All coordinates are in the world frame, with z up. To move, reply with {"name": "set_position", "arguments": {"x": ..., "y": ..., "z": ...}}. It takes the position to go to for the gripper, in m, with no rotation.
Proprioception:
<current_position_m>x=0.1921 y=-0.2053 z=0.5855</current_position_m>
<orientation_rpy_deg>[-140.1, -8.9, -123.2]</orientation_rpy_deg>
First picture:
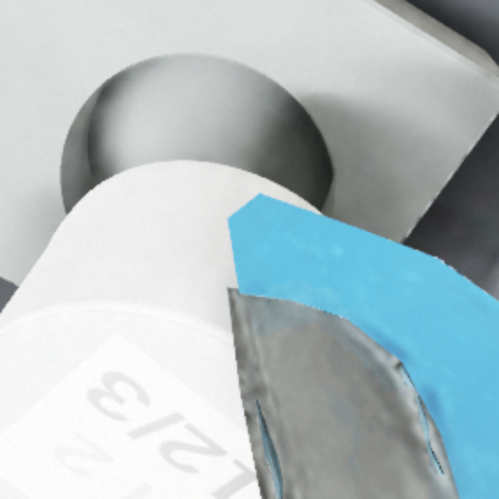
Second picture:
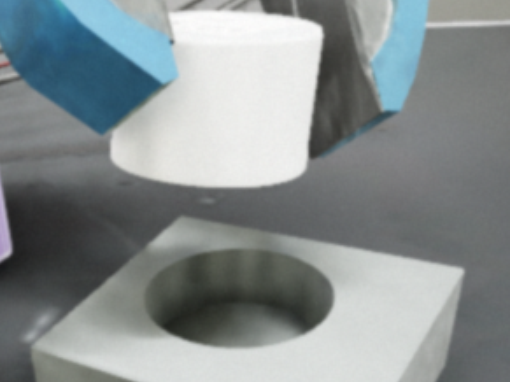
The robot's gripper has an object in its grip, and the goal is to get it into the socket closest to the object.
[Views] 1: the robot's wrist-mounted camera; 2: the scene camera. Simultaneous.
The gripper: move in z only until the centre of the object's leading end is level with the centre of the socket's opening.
{"name": "set_position", "arguments": {"x": 0.1921, "y": -0.2053, "z": 0.5531}}
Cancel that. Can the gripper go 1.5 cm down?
{"name": "set_position", "arguments": {"x": 0.1921, "y": -0.2053, "z": 0.5705}}
